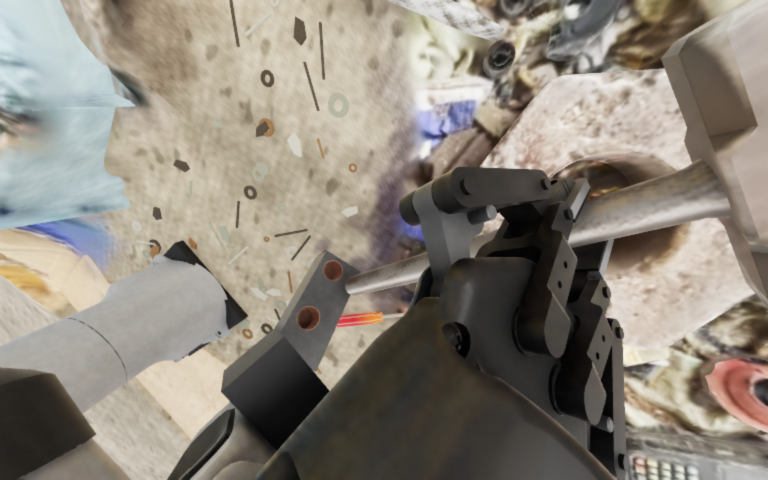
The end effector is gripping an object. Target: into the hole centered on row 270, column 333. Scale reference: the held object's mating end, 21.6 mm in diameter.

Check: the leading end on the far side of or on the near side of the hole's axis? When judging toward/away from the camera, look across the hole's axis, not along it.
far side
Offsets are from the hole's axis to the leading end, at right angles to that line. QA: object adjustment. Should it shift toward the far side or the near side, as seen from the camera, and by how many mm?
Near side, 9.5 mm
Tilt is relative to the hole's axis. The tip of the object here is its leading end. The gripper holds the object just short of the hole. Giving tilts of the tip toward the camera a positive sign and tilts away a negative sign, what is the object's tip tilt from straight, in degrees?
+8°
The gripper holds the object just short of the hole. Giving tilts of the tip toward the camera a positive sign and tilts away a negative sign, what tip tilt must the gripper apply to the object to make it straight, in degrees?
-8°
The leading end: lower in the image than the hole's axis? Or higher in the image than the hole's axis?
lower
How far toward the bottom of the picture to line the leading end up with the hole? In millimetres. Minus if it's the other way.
-24.7
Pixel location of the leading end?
(352, 286)
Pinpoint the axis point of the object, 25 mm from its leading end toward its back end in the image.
(365, 282)
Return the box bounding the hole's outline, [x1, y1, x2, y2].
[323, 260, 342, 280]
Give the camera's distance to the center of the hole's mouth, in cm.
29.1 cm
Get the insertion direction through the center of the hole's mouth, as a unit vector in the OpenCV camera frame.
[-0.54, 0.28, 0.79]
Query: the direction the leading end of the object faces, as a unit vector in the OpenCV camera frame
[-0.65, 0.29, 0.70]
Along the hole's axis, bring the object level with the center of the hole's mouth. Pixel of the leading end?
(347, 287)
